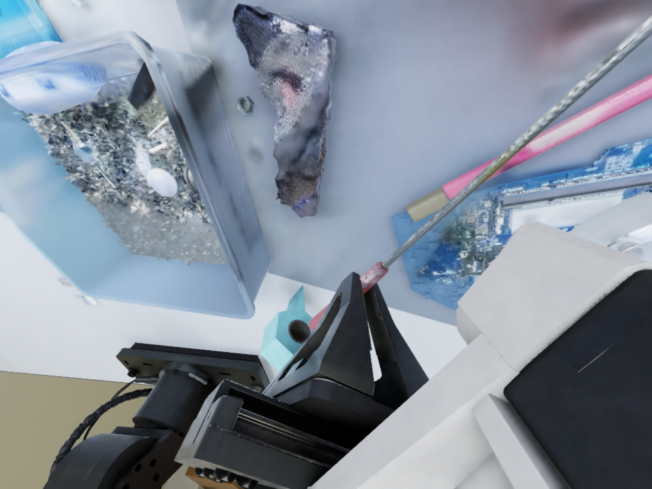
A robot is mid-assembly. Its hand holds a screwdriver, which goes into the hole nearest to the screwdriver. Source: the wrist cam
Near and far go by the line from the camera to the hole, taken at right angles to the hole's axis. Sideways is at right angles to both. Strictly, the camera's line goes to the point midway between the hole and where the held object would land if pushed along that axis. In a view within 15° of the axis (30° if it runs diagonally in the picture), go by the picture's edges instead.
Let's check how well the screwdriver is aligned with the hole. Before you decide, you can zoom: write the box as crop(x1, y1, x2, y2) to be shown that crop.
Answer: crop(270, 290, 370, 390)
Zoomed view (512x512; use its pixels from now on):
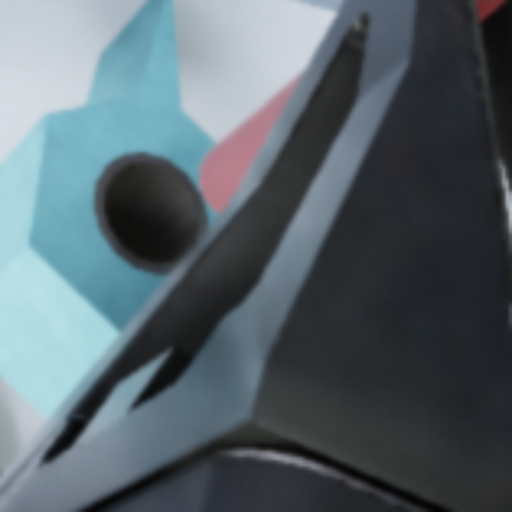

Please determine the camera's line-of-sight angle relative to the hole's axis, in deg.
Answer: 38°

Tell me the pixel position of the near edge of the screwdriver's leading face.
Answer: (205, 210)

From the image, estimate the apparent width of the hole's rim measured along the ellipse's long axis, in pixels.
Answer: 110 px

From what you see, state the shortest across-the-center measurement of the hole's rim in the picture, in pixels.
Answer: 87 px

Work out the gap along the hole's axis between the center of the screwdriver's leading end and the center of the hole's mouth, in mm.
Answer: 9.3 mm

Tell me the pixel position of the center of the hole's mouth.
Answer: (152, 211)

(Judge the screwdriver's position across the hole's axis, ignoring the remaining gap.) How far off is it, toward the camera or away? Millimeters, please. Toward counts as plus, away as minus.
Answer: -5.7 mm

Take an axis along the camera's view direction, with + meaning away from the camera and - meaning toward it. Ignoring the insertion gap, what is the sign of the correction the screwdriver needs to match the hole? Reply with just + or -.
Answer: -

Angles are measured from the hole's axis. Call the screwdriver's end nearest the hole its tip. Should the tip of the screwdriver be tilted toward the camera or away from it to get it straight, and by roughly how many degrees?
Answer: Toward the camera, 6°

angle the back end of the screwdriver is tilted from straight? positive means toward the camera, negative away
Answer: +6°

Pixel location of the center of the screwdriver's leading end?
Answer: (228, 188)

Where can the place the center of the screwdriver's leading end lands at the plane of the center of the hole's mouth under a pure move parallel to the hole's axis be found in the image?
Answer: (197, 216)
